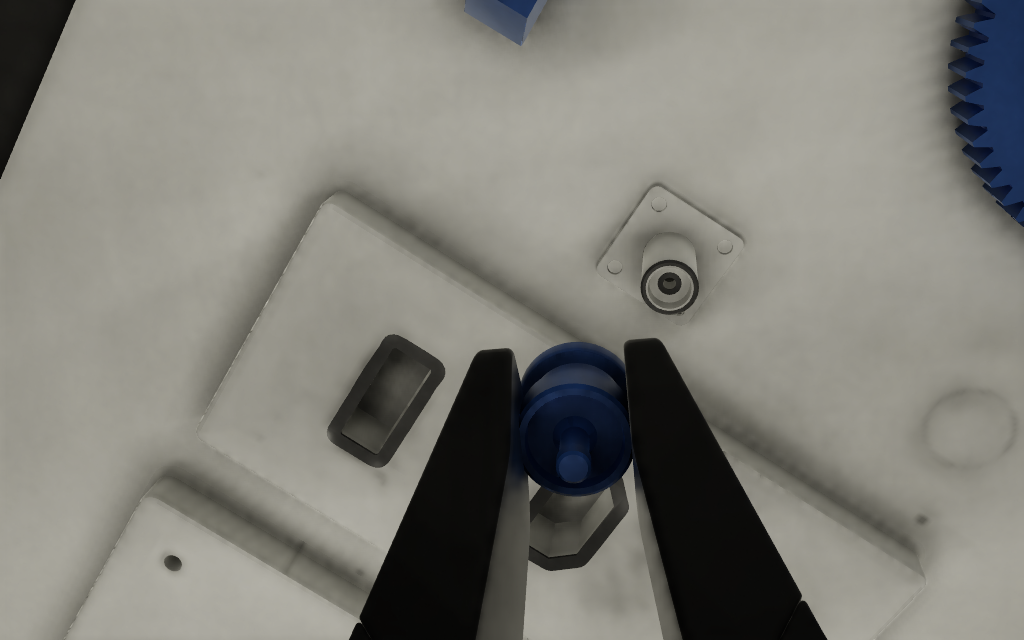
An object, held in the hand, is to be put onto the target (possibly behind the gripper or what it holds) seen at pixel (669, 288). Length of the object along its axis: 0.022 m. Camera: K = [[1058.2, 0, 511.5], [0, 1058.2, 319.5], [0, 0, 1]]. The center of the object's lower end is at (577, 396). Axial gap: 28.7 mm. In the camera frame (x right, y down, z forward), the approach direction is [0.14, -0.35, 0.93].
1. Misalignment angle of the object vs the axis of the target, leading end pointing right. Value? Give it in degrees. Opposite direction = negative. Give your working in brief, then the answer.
Leading end at (577, 396)
20 mm back along its center line: (574, 460)
If it were straight, that would be at (562, 475)
The difference has a component of 10.7 px right
At about 9.56 px/mm, that's 10.7 / 9.56 = 1.1 mm
Its back end leans asin(1.1 / 20) = 3° that way, so its leading end points left
=> -3
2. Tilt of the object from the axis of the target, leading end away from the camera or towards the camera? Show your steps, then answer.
Leading end at (577, 396)
20 mm back along its center line: (574, 460)
If it were straight, that would be at (562, 475)
The difference has a component of 15.5 px towards the camera
At about 8.46 px/mm, that's 15.5 / 8.46 = 1.8 mm
Its back end leans asin(1.8 / 20) = 5° that way, so its leading end points away from the camera
=> Away
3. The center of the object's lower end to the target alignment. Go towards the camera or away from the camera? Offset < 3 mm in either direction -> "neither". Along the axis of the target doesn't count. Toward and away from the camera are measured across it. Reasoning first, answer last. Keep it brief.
Leading end at (577, 396), target at (669, 288)
Gap along the axis ≈ 28.7 mm
Pushed straight on, it lands at (592, 316)
Its miss has a component of 34.3 px away from the camera
Scale that way ≈ 6.45 px/mm
Offset = 34.3 / 6.45 = 5.3 mm
=> Towards
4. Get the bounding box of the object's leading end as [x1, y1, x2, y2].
[519, 340, 636, 450]
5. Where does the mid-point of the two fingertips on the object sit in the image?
(565, 367)
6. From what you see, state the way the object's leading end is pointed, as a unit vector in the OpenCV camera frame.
[0.07, -0.26, 0.96]
